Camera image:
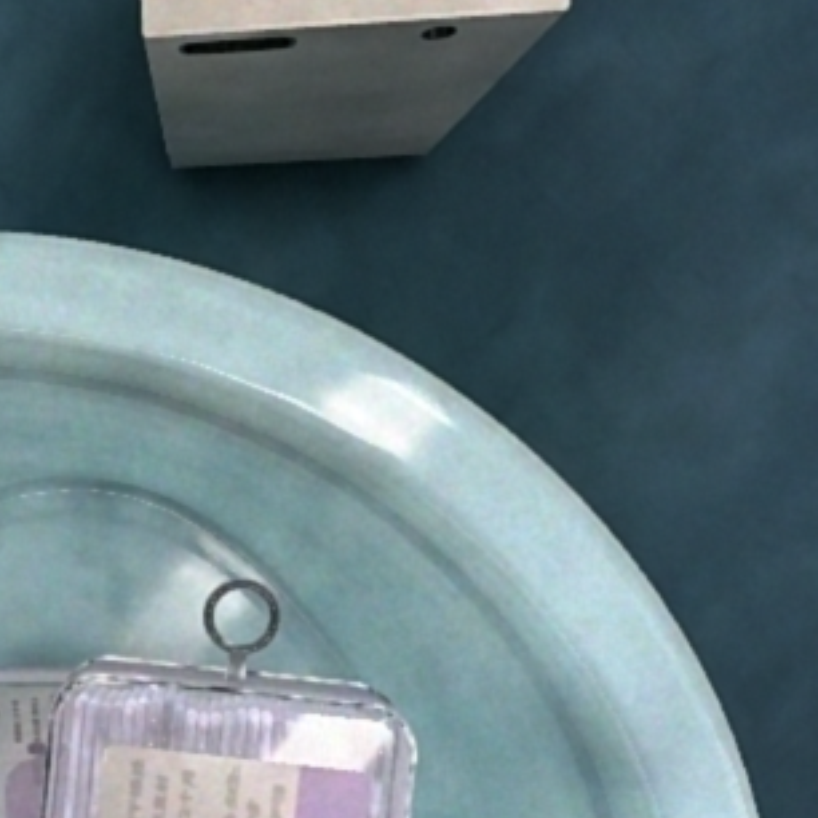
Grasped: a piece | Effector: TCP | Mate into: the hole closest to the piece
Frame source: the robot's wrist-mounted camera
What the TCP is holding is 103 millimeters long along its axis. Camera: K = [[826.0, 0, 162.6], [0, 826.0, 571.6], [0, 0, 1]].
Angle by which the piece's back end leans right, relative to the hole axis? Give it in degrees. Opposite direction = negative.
-7
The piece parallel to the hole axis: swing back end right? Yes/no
Yes
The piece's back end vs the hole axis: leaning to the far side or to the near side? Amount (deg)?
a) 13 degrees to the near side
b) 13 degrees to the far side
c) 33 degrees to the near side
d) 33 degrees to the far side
a
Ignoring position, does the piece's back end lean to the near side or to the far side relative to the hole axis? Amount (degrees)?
Near side, 13 degrees
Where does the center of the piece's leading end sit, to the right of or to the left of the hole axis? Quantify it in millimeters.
Right, 0.1 mm
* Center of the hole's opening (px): [237, 45]
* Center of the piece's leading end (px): [245, 578]
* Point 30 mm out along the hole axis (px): [240, 271]
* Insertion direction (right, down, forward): [-0.04, -0.97, -0.23]
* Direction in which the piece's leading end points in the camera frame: [0.10, -0.99, -0.02]
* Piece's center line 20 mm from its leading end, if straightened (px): [246, 693]
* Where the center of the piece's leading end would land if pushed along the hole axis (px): [237, 47]
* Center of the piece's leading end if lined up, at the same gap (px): [244, 579]
